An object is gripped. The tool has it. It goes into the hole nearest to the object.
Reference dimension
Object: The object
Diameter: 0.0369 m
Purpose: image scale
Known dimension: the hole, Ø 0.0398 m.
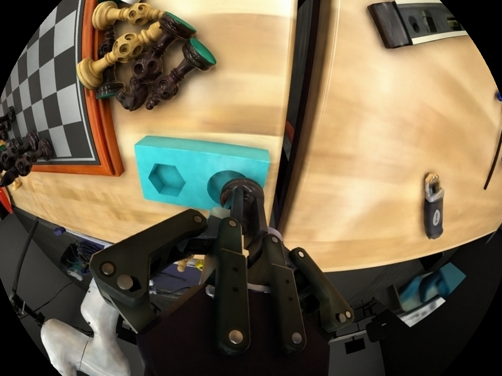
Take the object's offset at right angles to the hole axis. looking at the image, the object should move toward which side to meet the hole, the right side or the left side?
the left side
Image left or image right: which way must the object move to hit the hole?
Image left
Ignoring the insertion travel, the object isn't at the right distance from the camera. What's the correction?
Move it farther from the camera.
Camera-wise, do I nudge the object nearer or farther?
farther
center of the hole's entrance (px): (229, 189)
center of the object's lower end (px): (242, 194)
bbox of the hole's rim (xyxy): [207, 170, 251, 206]
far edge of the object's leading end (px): (239, 209)
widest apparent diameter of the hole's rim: 45 px
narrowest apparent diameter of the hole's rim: 36 px
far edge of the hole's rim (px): (227, 206)
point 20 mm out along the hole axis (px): (226, 204)
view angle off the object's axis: 41 degrees
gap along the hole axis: 6.8 mm
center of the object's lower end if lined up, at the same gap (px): (228, 194)
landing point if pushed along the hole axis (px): (242, 189)
